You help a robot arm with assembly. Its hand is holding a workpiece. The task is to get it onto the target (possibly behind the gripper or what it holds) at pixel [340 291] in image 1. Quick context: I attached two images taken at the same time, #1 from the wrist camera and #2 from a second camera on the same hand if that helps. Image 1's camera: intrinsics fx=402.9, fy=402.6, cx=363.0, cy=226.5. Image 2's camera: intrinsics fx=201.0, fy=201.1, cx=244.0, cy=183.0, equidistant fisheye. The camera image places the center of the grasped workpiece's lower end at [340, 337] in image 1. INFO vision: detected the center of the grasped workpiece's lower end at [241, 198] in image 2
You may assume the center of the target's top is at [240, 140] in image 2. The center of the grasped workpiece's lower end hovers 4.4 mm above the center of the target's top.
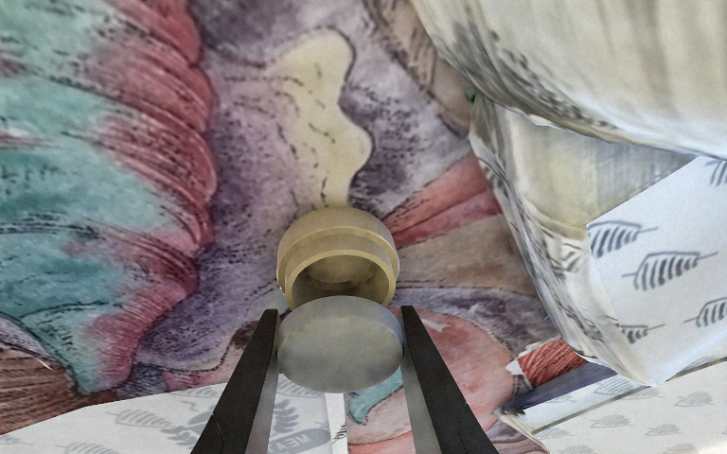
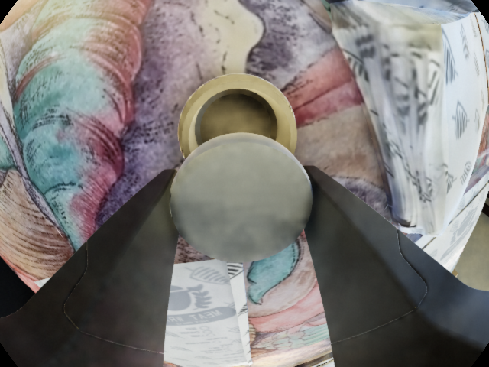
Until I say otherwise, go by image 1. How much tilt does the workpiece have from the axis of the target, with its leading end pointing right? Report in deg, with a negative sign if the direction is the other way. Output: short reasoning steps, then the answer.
Leading end at [340, 337]
10 mm back along its center line: [340, 364]
If it were straight, that would be at [342, 364]
The difference has a component of 2.0 px left
At about 3.35 px/mm, that's 2.0 / 3.35 = 0.6 mm
Its tail end leans asin(0.6 / 10) = 3° that way, so its leading end points right
Final answer: 3
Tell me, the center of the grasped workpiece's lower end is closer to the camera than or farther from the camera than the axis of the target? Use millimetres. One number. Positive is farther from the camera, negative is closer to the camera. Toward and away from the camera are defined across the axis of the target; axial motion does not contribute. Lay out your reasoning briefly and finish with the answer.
Image 1: leading end at [340, 337], target at [340, 291]
Image 2: leading end at [241, 198], target at [240, 140]
Let g be the gap along the axis, d the offset away from image 1's camera, and s the offset to the right in image 1
s ≈ -1.7 mm
In image 1 it looks 14.3 mm out along the axis: 0.73 g + 0.68 d + 0.01 s = 14.3
In image 2 it looks 15.7 mm out along the axis: 0.26 g + 0.92 d + 0.28 s = 15.7
Solving: g = 4.4 mm, d = 16.3 mm
Final answer: 16.3
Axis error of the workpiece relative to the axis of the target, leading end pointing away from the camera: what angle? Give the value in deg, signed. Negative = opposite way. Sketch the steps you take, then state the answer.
If it were straight, the workpiece would be seen about 53° from end-on
It's seen about 53° from end-on
Its tail end leans 53 - 53 = 0°
Final answer: 0
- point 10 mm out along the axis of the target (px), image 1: [343, 317]
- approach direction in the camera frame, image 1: [-0.12, -0.61, 0.78]
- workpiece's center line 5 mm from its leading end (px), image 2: [241, 207]
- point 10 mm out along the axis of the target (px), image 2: [244, 150]
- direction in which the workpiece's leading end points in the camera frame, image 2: [-0.06, -0.44, 0.90]
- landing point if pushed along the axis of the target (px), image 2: [239, 191]
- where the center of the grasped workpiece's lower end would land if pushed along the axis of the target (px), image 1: [339, 326]
